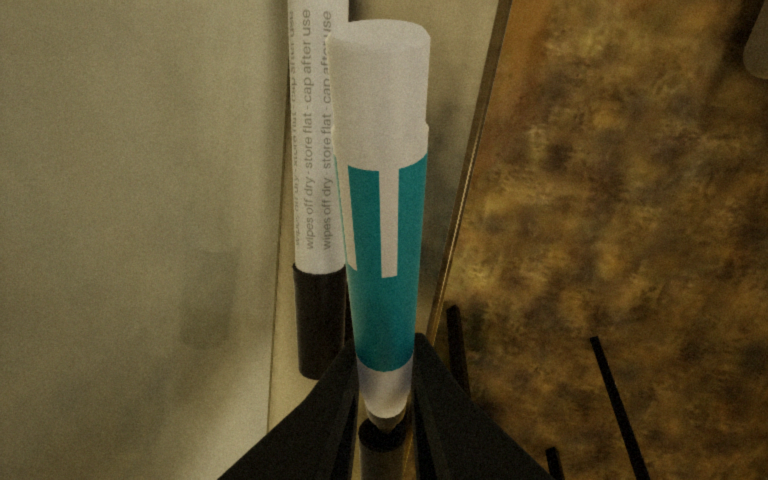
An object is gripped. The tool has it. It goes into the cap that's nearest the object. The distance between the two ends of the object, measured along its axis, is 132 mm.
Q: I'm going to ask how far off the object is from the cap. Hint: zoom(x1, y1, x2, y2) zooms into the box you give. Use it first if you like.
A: zoom(330, 360, 450, 480)
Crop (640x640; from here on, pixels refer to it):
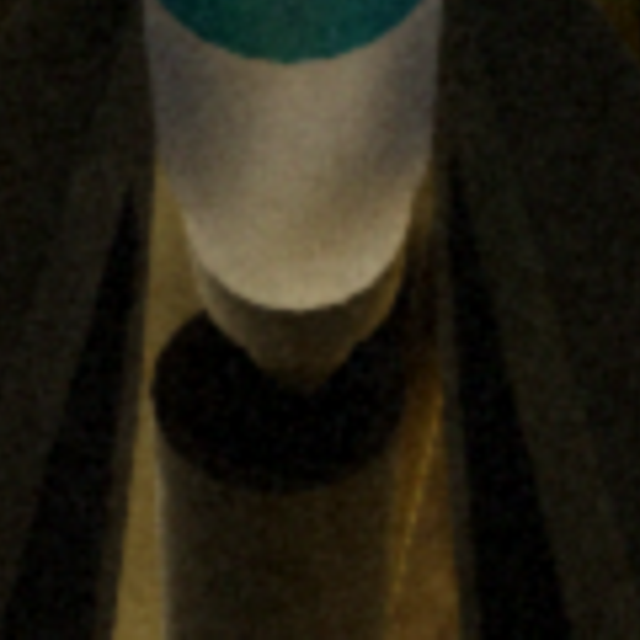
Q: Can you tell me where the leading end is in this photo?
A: (300, 377)
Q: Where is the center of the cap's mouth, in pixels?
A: (278, 386)
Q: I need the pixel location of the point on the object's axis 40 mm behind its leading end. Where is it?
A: (294, 84)
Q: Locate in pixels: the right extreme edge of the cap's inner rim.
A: (382, 387)
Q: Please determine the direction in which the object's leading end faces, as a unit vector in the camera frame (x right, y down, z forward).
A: [0.01, 0.74, 0.67]
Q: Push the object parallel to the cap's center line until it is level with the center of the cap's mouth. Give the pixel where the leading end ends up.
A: (300, 392)
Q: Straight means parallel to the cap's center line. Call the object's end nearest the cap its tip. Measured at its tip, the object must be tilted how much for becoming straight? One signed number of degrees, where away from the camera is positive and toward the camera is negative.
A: -24°
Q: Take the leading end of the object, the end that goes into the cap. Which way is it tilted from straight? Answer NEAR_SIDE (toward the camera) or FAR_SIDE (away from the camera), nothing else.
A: FAR_SIDE
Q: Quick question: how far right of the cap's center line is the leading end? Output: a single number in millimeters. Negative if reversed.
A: 1.5
